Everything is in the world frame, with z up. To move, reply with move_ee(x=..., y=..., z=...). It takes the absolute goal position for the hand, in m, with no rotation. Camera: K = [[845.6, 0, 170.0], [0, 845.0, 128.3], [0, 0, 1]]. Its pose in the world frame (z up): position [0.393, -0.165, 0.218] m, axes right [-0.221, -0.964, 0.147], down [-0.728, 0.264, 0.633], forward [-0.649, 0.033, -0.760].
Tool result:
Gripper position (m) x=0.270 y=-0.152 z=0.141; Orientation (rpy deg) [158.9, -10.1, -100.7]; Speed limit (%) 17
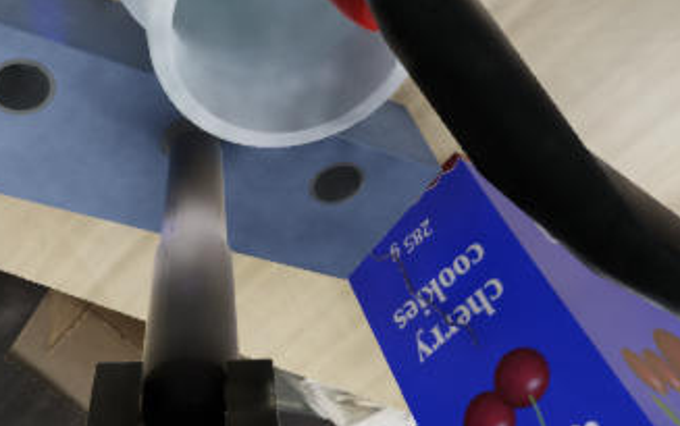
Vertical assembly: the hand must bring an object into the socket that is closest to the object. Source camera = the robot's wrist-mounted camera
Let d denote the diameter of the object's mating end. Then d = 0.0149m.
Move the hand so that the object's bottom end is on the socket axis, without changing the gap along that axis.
move_ee(x=0.270, y=-0.152, z=0.141)
